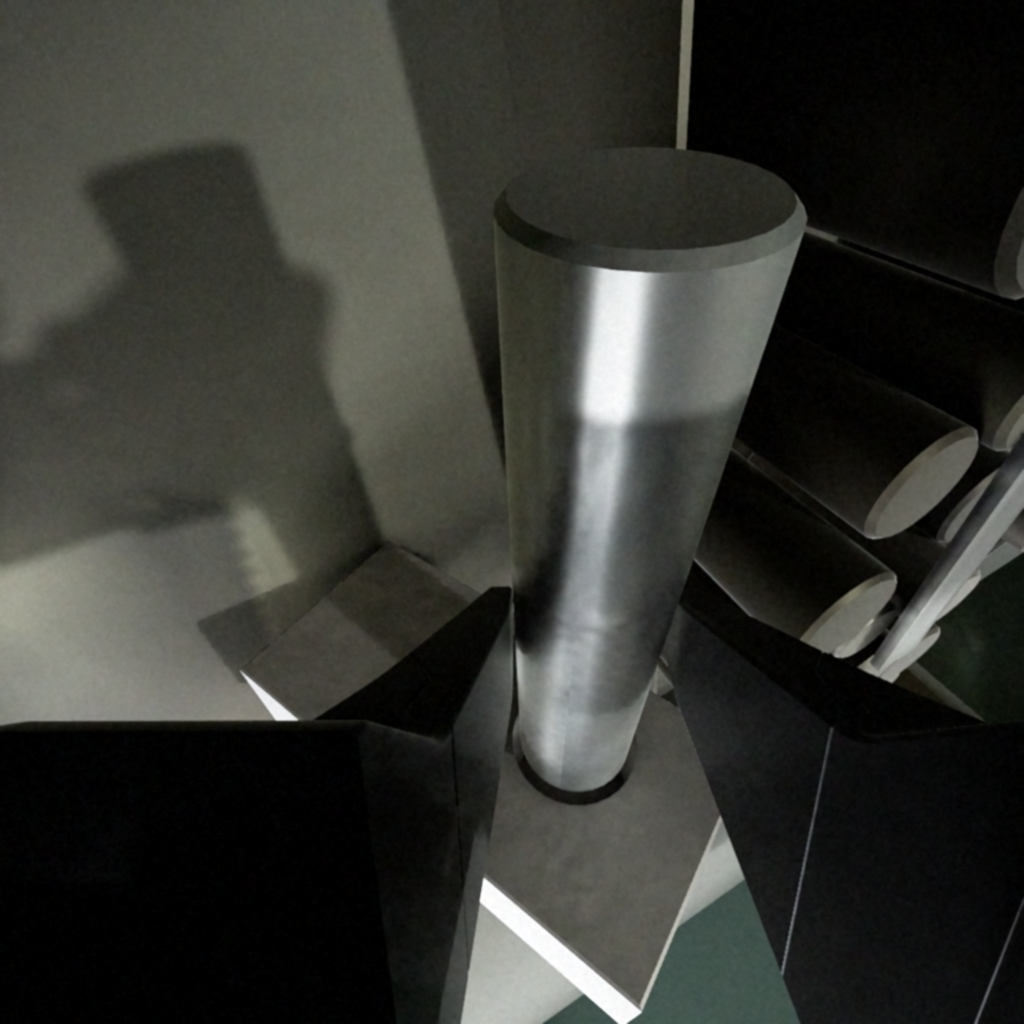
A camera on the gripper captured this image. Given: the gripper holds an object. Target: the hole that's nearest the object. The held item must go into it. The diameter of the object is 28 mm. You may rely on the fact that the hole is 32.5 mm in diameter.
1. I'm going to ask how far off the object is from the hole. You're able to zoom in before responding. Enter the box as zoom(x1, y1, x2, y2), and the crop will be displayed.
zoom(390, 410, 820, 840)
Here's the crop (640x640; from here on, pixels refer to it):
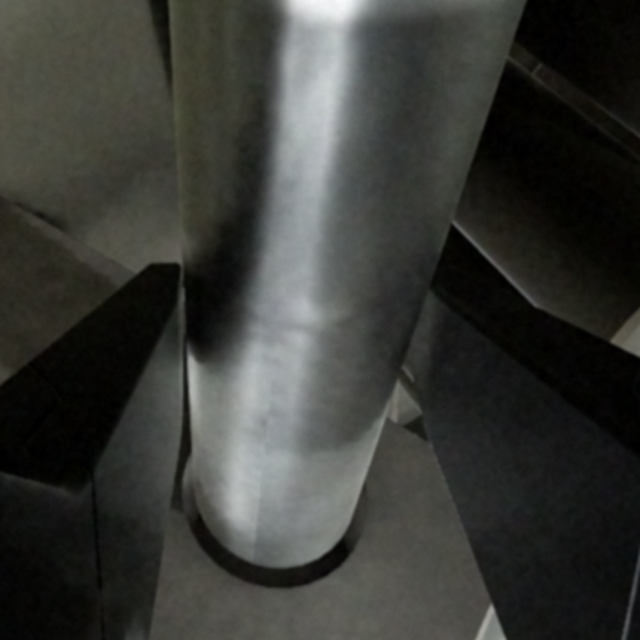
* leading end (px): (274, 484)
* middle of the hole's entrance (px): (274, 489)
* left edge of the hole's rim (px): (183, 475)
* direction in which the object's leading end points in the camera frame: [0.03, 0.67, 0.74]
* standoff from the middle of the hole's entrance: 1.5 mm
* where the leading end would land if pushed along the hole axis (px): (273, 488)
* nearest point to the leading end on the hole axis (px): (274, 486)

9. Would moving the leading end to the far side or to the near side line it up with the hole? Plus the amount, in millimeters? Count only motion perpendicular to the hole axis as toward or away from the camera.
near side, 0.3 mm

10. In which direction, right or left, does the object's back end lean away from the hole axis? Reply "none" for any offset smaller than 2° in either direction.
none

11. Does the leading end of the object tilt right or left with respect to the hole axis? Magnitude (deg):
left, 1°

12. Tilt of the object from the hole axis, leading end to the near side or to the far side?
far side

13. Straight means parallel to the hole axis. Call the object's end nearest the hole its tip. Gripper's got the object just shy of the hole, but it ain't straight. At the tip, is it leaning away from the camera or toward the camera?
Away
